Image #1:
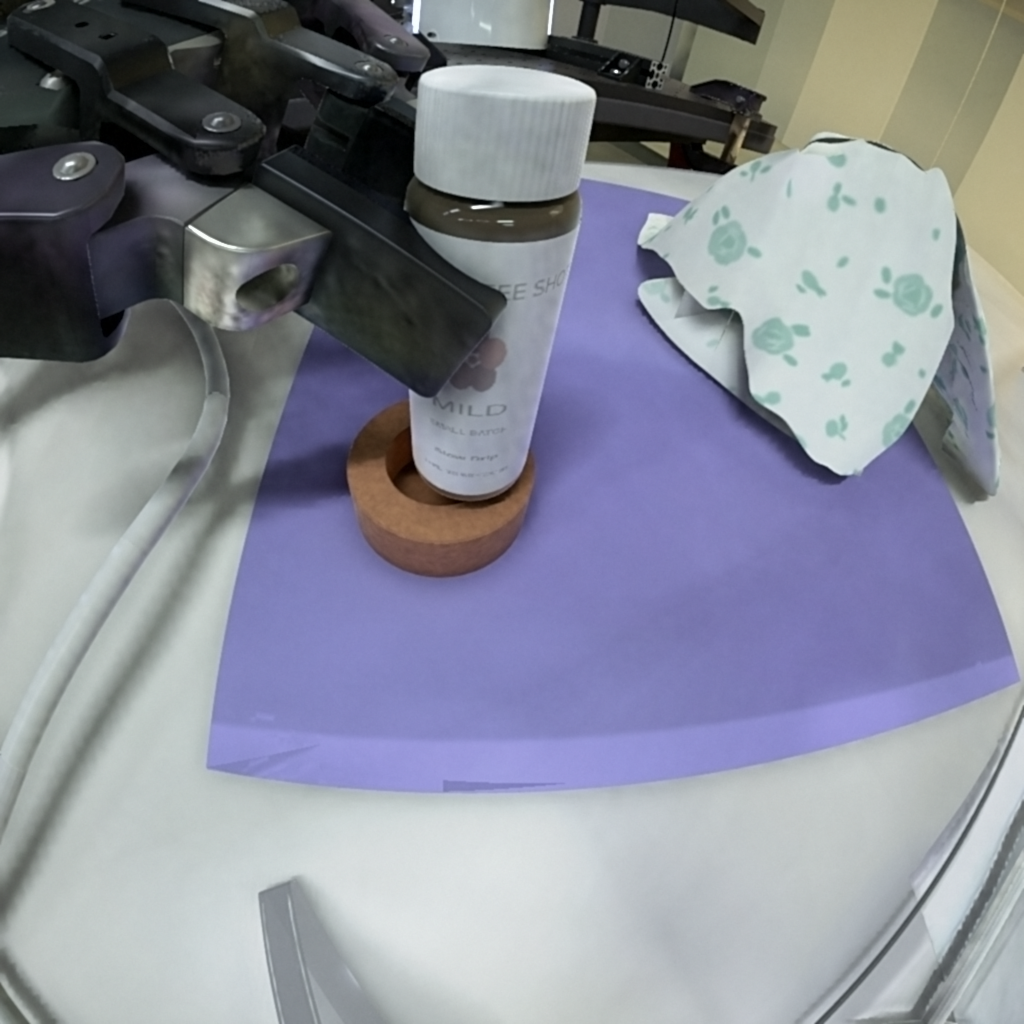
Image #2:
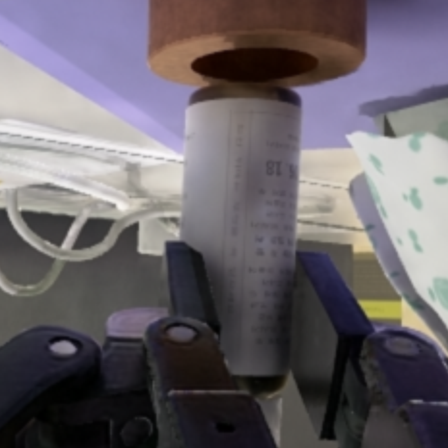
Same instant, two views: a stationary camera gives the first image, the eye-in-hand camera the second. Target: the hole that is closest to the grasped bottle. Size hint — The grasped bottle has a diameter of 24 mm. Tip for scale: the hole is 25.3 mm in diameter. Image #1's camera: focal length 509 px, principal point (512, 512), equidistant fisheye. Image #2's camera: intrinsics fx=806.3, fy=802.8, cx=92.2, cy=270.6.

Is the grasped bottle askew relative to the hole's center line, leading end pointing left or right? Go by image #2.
right

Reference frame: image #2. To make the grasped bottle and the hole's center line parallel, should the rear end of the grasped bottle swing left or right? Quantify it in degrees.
2 degrees right

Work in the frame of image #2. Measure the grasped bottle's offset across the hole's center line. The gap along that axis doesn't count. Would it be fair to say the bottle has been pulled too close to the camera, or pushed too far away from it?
pushed

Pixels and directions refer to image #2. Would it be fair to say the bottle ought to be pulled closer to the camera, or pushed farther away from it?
pulled

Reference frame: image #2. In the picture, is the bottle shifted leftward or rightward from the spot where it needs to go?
It's shifted leftward.

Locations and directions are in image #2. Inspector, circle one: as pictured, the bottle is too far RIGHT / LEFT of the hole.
Left

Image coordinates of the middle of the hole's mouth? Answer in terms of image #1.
(441, 459)

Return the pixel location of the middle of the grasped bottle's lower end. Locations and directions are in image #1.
(469, 458)

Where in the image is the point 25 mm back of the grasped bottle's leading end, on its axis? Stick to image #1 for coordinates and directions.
(476, 373)

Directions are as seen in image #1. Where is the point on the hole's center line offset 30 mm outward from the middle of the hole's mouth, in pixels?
(444, 355)

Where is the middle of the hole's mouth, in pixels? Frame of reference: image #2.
(253, 65)

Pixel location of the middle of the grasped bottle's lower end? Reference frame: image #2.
(244, 93)

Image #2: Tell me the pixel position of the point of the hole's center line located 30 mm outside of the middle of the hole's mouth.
(250, 213)

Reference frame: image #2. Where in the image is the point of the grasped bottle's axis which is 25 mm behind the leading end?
(238, 212)

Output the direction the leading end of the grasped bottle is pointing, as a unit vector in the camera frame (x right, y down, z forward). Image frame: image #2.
[0.05, -1.00, 0.01]

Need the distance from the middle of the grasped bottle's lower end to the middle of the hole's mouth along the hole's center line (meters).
0.0042

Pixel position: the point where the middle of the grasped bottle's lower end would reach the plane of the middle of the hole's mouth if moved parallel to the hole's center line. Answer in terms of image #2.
(245, 73)

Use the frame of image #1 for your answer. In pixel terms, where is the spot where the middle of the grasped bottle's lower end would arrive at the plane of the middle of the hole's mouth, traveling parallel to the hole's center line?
(468, 470)

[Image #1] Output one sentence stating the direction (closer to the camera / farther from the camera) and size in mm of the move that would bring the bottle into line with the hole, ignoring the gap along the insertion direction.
Move it 2.7 mm farther from the camera.

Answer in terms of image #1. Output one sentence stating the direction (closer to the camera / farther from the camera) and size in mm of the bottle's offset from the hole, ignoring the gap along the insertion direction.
The bottle is 2.7 mm closer to the camera.
